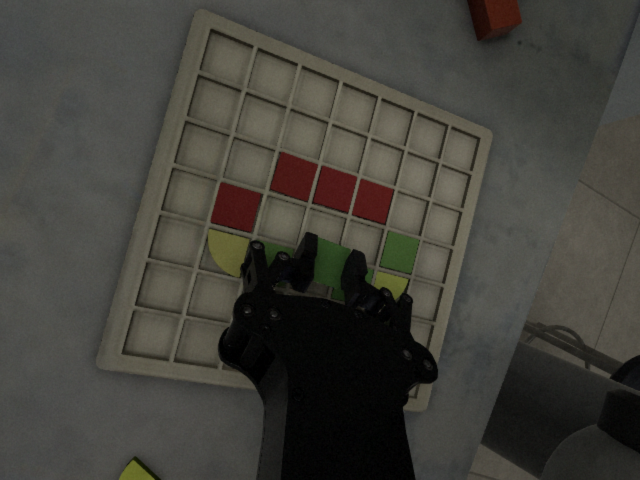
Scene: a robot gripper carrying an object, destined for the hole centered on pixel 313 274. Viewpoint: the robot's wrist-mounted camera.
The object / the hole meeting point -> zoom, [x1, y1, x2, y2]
[220, 170, 370, 320]
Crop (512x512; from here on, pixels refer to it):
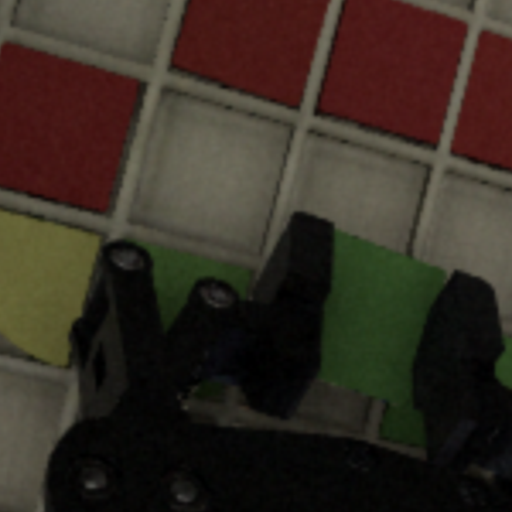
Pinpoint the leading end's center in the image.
(356, 315)
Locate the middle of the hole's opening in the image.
(318, 356)
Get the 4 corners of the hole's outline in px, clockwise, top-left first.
(270, 274), (397, 307), (364, 436), (235, 407)
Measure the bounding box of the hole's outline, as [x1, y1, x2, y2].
[235, 274, 397, 436]
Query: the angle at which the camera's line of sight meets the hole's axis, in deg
15.0
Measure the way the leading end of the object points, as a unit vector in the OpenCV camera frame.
[-0.28, 0.09, 0.96]
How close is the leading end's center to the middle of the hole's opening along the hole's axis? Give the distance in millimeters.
Hard to tell at this size: about 6 to 28 mm. A closer look would settle it.
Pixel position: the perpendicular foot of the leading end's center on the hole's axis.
(342, 372)
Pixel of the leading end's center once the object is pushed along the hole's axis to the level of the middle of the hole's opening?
(330, 305)
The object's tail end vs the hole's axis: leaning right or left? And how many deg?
2.5° right
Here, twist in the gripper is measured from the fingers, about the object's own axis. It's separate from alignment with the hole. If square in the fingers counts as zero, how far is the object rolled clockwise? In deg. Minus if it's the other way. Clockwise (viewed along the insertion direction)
0.0
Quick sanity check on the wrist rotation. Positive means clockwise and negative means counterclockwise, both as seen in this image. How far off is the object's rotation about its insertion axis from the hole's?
5.4°
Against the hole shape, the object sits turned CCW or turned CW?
CW
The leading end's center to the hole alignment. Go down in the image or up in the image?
Down
